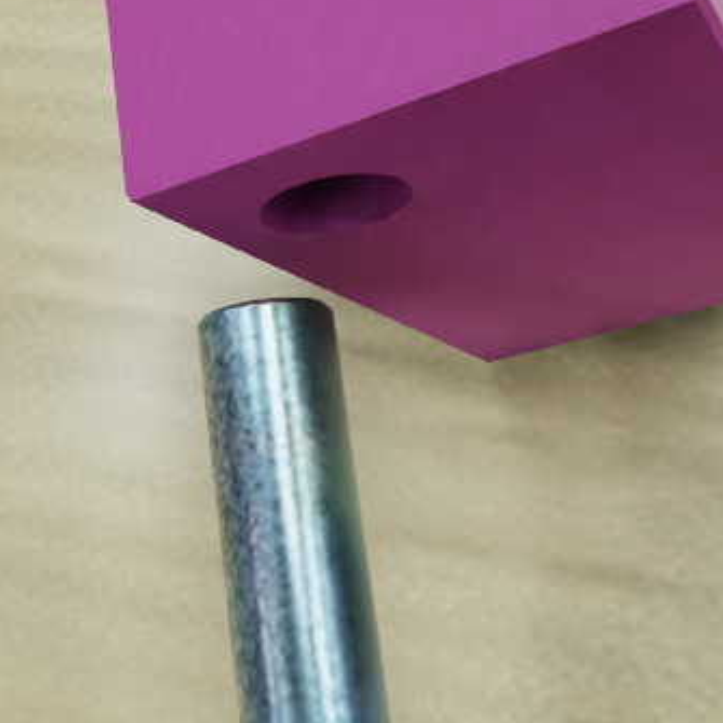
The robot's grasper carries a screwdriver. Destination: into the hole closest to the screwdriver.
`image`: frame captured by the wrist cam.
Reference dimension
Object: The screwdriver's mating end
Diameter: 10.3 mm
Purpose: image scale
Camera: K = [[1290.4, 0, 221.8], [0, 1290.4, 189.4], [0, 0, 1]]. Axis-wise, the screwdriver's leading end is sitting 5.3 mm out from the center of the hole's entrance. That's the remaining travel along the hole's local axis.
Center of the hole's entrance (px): [336, 205]
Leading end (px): [263, 313]
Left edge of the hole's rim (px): [259, 217]
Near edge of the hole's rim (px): [334, 175]
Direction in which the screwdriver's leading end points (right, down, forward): [-0.11, -0.94, 0.31]
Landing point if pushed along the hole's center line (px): [254, 247]
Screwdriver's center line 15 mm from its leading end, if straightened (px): [292, 515]
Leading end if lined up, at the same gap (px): [348, 274]
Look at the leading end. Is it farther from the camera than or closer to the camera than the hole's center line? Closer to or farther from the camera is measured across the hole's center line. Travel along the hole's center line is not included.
Farther
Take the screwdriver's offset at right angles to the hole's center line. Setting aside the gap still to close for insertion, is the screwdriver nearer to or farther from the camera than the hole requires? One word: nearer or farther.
farther
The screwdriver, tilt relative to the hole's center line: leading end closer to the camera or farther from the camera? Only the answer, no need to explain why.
Closer
